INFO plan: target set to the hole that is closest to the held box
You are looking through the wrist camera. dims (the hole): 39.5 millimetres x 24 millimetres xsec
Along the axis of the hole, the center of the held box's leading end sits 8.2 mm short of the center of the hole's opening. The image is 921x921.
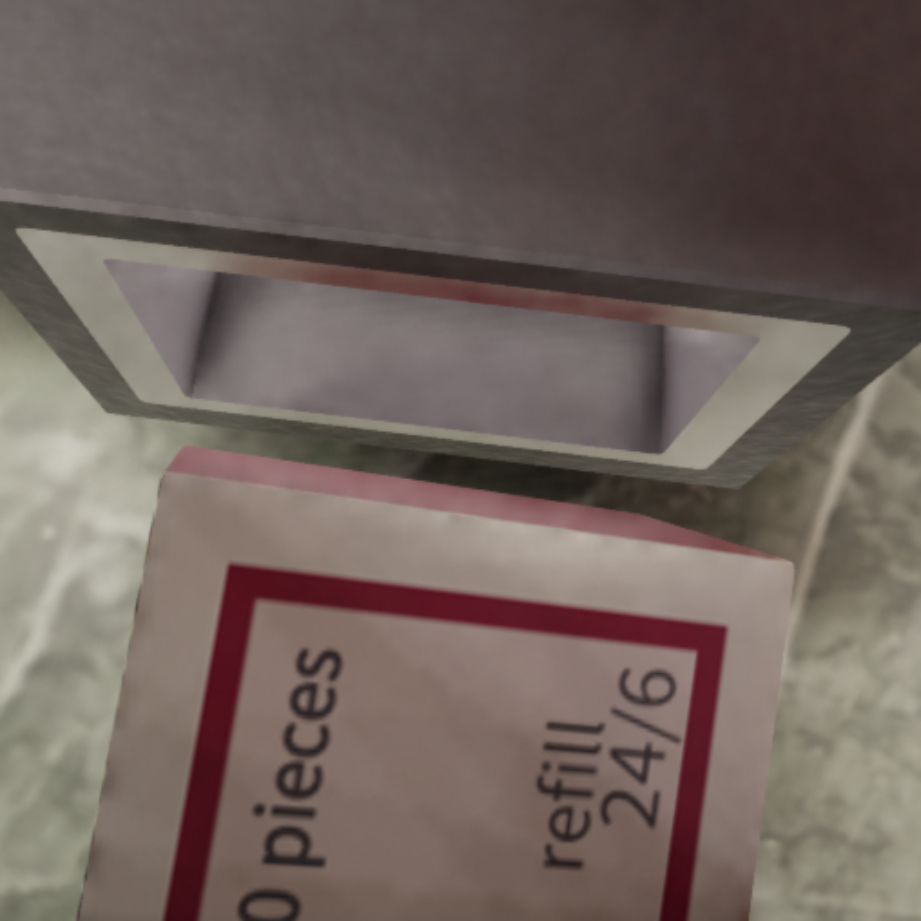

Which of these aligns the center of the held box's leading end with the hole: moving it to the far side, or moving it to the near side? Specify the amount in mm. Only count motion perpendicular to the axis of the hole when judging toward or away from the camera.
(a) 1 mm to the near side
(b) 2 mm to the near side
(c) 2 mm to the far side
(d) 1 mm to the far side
b

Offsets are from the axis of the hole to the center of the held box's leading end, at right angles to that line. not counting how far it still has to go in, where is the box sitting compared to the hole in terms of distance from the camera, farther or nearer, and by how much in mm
farther, 2 mm

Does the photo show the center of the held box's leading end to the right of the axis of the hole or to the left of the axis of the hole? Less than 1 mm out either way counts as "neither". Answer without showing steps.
Right

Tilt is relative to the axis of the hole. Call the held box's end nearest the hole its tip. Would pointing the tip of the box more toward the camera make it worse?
Yes

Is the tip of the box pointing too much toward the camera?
Yes

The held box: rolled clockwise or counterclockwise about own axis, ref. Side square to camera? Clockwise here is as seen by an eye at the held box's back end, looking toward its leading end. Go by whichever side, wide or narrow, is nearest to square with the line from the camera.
Clockwise

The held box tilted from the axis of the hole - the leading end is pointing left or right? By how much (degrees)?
3° right

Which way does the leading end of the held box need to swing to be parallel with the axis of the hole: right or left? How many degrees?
3° left

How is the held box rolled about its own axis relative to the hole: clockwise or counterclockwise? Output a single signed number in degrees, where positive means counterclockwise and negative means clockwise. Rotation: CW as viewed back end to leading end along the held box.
-13

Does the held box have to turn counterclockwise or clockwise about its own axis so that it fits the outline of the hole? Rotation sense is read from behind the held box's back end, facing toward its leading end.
Counterclockwise
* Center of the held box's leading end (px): (457, 496)
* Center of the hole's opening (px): (426, 372)
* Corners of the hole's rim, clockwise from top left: (100, 257), (762, 337), (662, 454), (185, 397)
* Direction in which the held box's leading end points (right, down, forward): [0.16, -0.98, 0.08]
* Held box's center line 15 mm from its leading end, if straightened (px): (431, 730)
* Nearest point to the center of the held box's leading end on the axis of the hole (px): (412, 484)
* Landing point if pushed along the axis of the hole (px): (469, 386)
